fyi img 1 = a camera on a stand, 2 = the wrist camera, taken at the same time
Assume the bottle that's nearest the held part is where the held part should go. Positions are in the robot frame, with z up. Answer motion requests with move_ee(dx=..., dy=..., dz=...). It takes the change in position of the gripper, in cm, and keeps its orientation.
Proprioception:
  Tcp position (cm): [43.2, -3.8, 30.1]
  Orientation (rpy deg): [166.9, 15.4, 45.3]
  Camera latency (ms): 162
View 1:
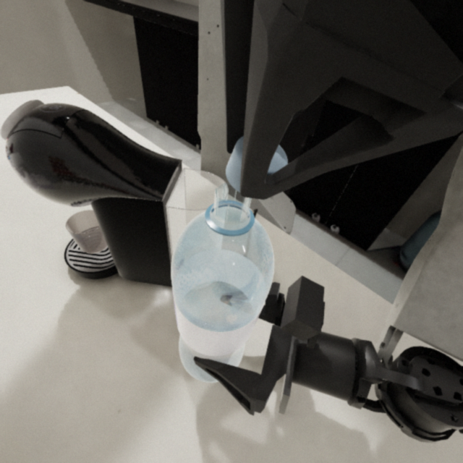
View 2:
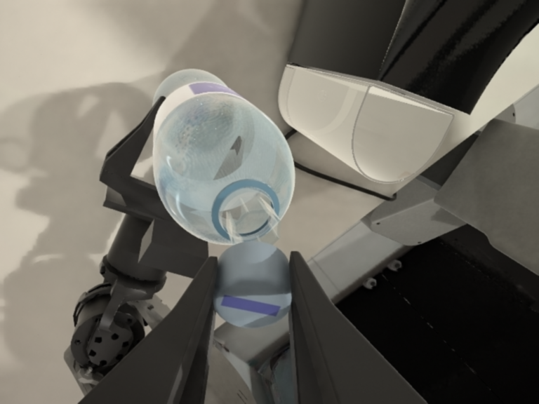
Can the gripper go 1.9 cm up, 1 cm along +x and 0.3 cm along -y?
move_ee(dx=1.0, dy=-0.3, dz=1.9)
